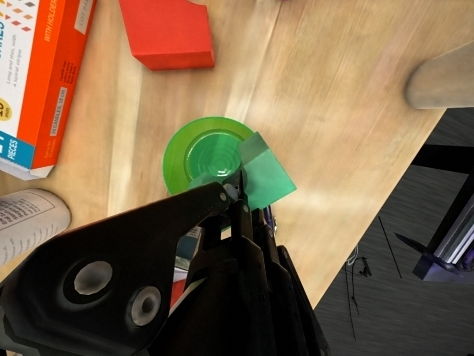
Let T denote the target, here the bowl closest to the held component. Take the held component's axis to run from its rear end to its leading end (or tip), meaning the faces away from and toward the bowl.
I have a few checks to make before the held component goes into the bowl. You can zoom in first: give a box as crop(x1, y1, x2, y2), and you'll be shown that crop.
crop(100, 30, 370, 300)
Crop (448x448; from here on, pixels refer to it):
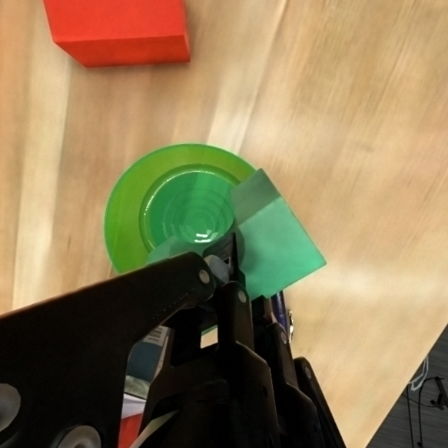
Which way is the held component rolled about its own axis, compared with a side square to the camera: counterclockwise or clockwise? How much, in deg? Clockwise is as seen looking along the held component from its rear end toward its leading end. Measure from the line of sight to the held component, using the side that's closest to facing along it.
Counterclockwise, 33°
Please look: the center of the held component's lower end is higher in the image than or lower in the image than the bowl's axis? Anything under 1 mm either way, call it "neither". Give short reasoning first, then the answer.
Leading end at (223, 237), bowl at (195, 239)
Gap along the axis ≈ 31.9 mm
Pushed straight in, it lands at (221, 225)
Its miss has a component of 13.5 px up in the image
Scale that way ≈ 1.45 px/mm
Offset = 13.5 / 1.45 = 9.3 mm
Answer: Higher
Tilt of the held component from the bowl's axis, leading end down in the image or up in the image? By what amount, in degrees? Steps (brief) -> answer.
Leading end at (223, 237)
20 mm back along its center line: (225, 259)
If it were straight, that would be at (224, 249)
The difference has a component of 10.8 px down in the image
At about 2.03 px/mm, that's 10.8 / 2.03 = 5.3 mm
Its rear end leans asin(5.3 / 20) = 15° that way, so its leading end points up in the image
Answer: Up, 15°
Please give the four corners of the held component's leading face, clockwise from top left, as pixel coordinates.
(148, 252), (261, 166), (299, 222), (194, 291)
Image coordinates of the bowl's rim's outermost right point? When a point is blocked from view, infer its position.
(280, 238)
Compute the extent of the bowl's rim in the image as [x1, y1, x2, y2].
[106, 145, 280, 314]
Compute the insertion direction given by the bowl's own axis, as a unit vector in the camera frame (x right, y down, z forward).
[-0.04, -0.30, 0.95]
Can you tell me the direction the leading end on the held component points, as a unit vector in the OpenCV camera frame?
[-0.07, -0.54, 0.84]
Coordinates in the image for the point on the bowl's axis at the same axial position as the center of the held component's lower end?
(190, 254)
